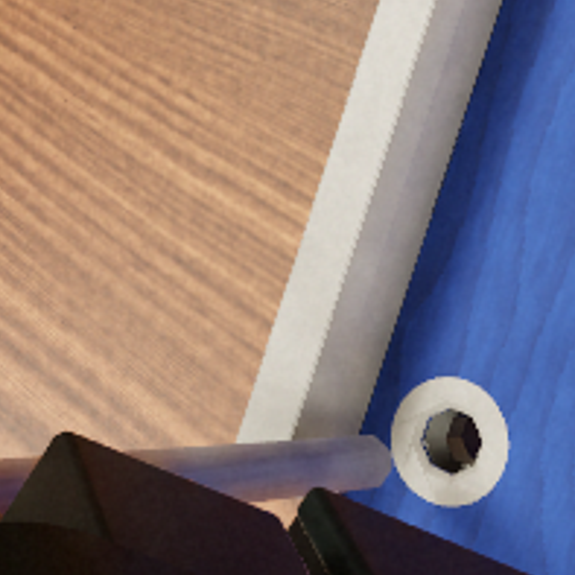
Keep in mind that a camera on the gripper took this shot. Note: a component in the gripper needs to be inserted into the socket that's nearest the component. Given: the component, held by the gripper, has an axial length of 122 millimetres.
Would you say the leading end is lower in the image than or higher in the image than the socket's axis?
lower
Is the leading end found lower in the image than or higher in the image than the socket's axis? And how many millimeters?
1.4 mm lower
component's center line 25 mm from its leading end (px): x=298, y=468
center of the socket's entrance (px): x=448, y=441
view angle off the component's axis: 25°
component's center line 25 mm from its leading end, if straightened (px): x=295, y=472
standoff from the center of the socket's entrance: 9.7 mm
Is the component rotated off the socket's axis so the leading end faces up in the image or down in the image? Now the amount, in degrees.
1° down
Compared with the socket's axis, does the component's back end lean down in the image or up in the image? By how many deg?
1° up
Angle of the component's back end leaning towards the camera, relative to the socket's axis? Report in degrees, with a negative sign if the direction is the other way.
1
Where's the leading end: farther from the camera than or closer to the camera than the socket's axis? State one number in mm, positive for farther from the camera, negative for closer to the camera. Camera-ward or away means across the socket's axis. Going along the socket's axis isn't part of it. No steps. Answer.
6.0
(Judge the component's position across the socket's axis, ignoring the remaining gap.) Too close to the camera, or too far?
Too far.
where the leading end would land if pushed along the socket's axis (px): x=411, y=456
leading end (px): x=382, y=460
